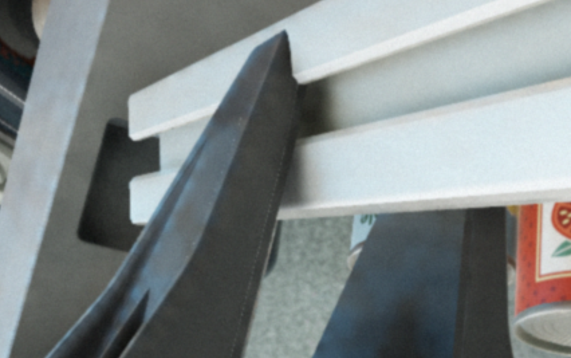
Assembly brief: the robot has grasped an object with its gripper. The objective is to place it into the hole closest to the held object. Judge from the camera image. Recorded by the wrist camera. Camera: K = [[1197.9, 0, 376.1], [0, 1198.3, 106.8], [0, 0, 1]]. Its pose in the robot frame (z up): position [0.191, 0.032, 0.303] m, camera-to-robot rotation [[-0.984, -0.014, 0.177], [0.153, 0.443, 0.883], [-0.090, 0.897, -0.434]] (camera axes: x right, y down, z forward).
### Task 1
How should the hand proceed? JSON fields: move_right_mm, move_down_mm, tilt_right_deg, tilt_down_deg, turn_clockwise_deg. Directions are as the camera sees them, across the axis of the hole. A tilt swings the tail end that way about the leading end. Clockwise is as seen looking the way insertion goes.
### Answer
{"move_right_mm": -0.5, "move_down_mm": 4.9, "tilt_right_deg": 0, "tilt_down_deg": 0, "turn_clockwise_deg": 16}
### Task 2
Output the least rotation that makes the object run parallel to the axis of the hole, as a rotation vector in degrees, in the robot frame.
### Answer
[0, 0, 0]
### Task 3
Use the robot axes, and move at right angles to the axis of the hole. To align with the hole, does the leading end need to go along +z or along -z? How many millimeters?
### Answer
4.7 mm +z
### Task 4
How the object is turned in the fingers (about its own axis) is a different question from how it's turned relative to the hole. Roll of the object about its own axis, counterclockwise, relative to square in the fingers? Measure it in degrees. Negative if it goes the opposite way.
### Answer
16
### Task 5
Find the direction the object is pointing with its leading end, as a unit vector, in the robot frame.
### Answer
[0.57, 0.78, -0.26]
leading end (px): (193, 158)
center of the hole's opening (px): (153, 192)
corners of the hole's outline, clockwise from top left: (108, 115), (226, 149), (196, 269), (74, 239)
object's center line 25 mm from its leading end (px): (242, 146)
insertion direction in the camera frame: [-0.42, 0.10, 0.90]
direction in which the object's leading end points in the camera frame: [-0.42, 0.11, 0.90]
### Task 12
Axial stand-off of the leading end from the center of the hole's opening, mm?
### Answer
Unclear when looking along the axis: probably 12 to 35 mm. A look from the side would settle it.
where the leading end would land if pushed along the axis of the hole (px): (156, 166)
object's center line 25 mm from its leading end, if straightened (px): (242, 147)
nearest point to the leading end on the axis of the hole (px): (190, 187)
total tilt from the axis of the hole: 0°
